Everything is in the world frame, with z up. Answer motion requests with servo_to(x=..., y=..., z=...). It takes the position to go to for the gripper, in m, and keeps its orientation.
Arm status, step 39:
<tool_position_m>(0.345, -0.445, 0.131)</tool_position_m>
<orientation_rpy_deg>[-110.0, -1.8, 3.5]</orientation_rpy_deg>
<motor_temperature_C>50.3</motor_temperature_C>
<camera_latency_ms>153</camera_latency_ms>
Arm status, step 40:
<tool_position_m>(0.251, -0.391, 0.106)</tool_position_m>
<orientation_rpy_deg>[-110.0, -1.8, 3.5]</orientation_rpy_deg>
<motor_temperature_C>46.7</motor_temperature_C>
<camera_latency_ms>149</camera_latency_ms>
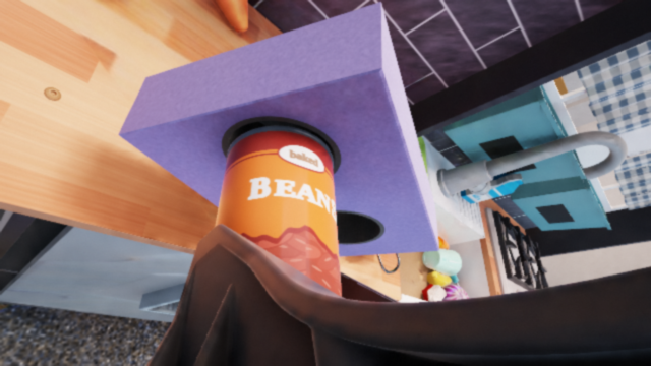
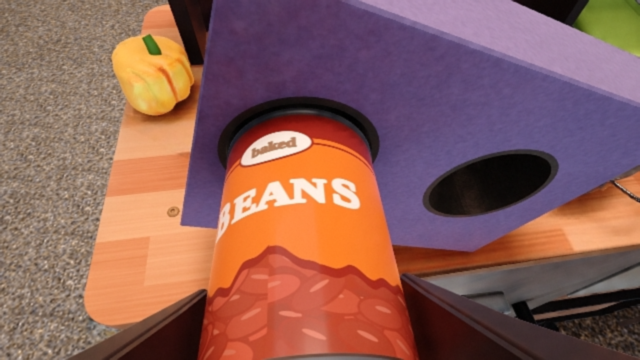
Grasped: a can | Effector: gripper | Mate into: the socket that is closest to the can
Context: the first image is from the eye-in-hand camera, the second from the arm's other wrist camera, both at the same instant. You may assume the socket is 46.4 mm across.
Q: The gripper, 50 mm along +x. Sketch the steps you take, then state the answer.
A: Now at (0.251, -0.391, 0.106)
Move by (0.050, 0.000, 0.000)
x: 0.251 + 0.050 = 0.301
y: -0.391 + 0.000 = -0.391
z: 0.106 + 0.000 = 0.106
Answer: servo_to(x=0.301, y=-0.391, z=0.106)

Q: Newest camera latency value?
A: 149 ms
